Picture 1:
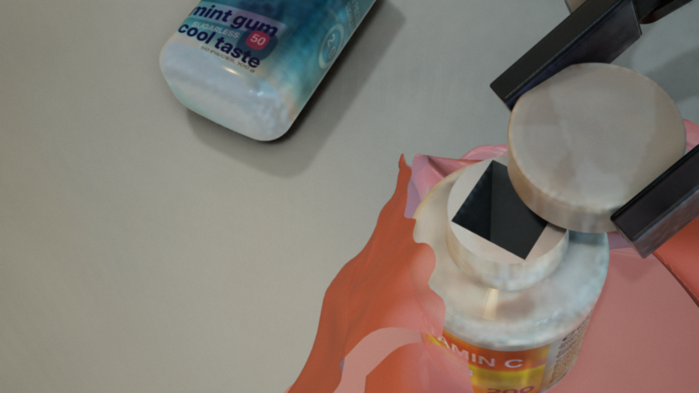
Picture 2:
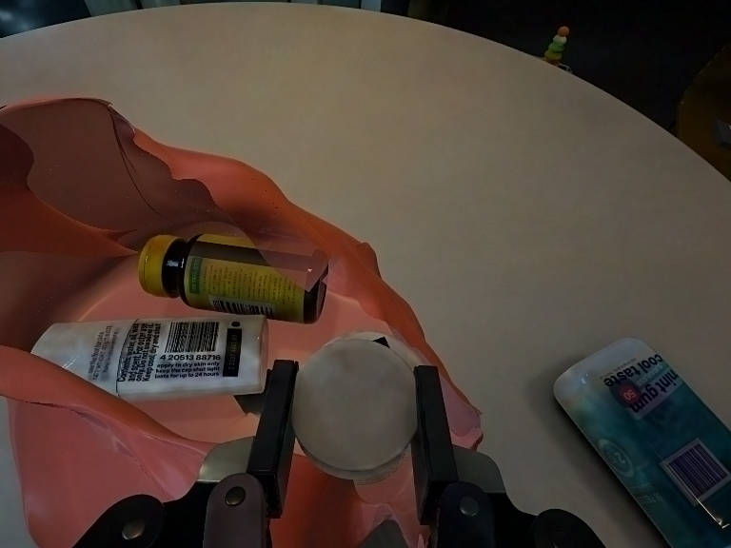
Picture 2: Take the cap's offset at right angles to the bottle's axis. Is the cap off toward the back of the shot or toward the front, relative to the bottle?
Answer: Toward the front
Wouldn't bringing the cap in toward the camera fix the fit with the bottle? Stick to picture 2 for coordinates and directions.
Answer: No
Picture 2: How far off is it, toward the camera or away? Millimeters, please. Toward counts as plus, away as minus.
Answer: +20 mm
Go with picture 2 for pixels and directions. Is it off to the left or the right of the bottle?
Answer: left
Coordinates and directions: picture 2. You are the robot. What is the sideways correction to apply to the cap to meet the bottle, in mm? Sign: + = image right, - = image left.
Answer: +3 mm
